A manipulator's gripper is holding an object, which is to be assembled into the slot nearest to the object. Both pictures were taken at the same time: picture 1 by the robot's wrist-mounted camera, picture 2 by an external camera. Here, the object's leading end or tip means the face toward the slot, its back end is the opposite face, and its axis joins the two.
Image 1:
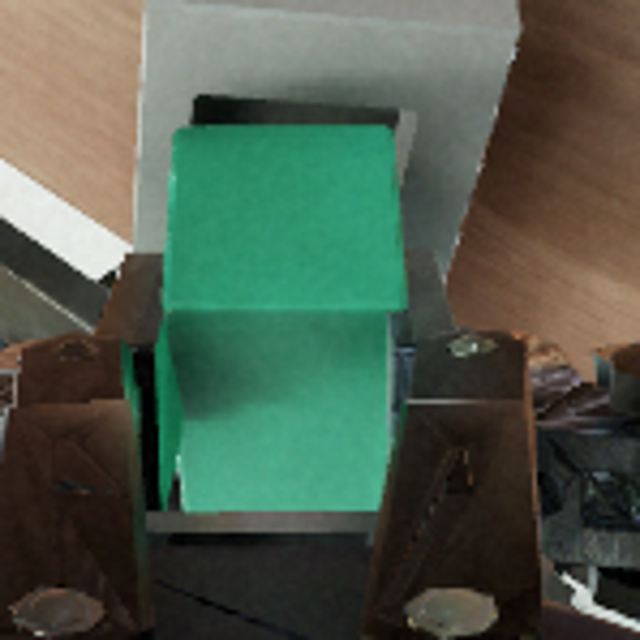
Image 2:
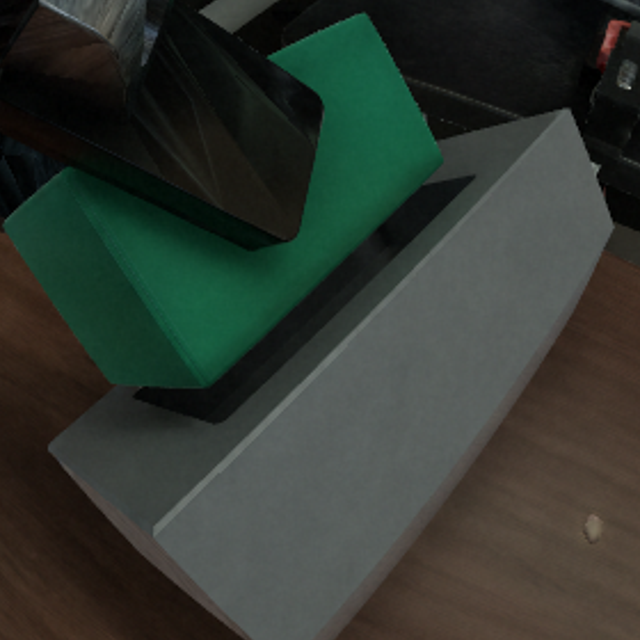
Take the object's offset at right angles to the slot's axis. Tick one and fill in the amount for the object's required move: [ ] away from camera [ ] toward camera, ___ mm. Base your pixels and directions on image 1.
Away from camera, 2 mm

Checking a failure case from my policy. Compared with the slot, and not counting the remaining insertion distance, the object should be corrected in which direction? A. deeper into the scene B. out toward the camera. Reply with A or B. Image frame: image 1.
A

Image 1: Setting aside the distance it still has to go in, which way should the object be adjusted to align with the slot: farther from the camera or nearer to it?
Farther

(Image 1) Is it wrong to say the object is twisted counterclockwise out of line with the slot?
No

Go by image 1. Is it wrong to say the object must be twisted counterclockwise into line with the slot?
Yes

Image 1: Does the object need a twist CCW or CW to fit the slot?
It needs a 6° twist CW.
